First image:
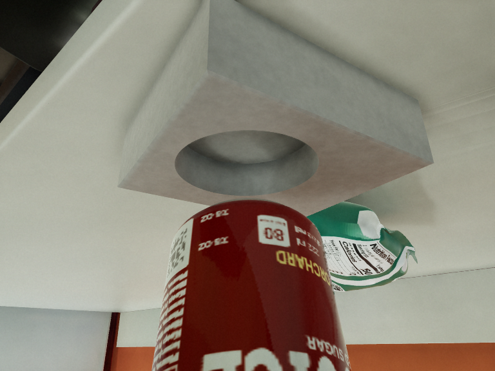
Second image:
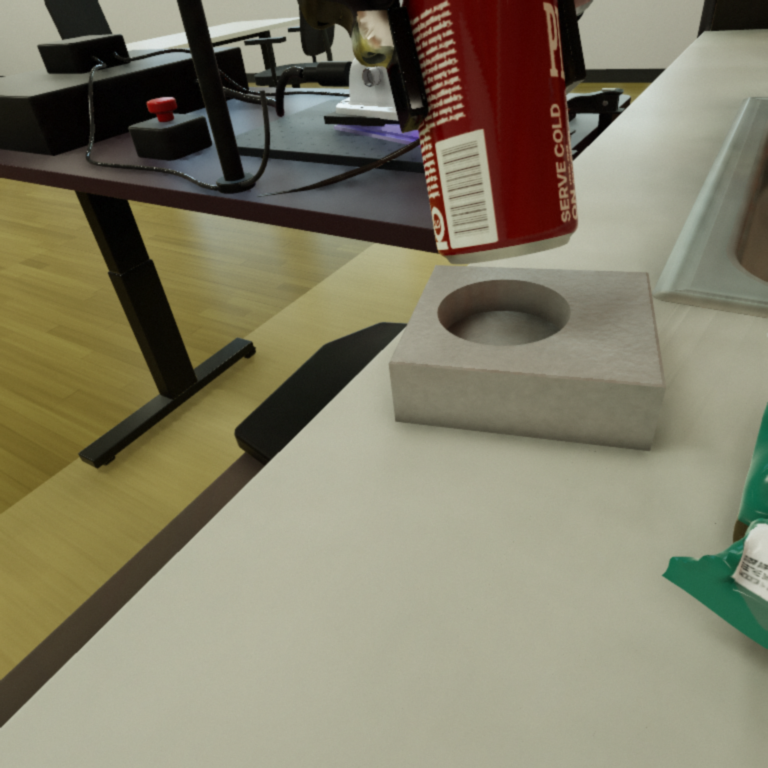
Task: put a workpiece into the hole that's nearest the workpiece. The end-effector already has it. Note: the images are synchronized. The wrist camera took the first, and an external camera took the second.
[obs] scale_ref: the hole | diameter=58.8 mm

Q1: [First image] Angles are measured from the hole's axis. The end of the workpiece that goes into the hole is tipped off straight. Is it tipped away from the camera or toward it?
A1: away
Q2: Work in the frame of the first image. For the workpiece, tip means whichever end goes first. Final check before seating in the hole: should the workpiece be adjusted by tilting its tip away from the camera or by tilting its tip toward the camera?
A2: It should be adjusted by tilting its tip 22° toward the camera.
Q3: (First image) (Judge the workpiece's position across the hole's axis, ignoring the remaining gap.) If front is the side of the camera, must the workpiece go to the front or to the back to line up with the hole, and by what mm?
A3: To the front, 4.1 mm.
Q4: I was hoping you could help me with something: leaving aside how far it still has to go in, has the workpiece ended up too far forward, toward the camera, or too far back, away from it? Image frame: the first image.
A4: back
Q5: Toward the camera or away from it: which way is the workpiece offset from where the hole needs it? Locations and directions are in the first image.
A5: Away
